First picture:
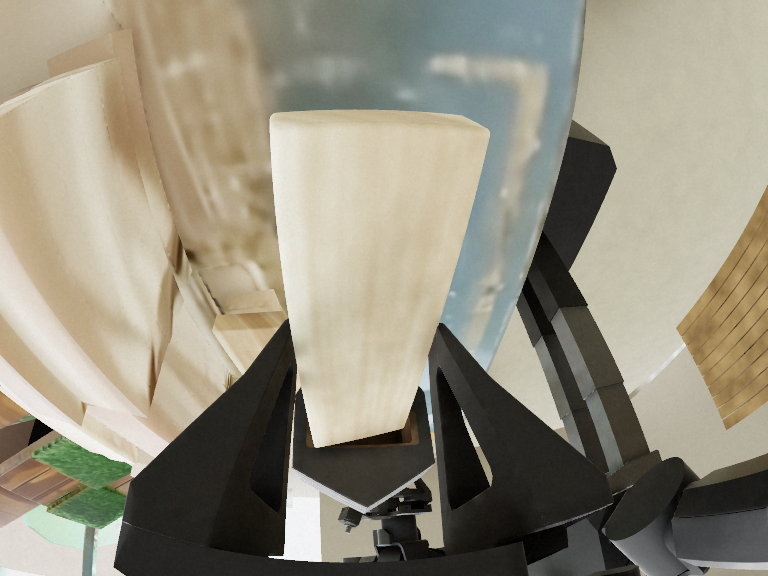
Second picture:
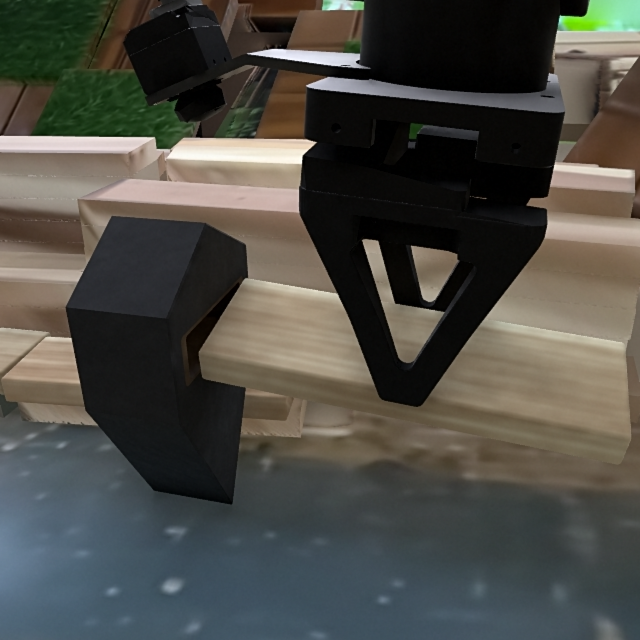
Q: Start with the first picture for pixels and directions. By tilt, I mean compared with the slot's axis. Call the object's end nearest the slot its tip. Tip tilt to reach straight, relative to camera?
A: 4° away from the camera.
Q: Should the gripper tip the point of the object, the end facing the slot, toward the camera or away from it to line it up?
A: Away from it
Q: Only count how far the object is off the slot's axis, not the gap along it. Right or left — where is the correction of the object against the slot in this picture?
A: Right
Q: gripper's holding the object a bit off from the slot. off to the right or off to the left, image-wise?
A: to the left
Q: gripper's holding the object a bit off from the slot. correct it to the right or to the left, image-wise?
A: to the right
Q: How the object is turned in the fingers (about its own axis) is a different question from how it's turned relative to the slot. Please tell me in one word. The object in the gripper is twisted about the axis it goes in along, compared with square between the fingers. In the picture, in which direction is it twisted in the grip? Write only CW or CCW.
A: CCW
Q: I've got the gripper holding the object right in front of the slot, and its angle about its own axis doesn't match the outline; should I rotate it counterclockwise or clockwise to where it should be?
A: Rotate it 13° clockwise.
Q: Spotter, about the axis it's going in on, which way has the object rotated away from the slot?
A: Counterclockwise
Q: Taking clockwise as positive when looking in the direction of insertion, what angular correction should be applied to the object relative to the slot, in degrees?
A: 13°
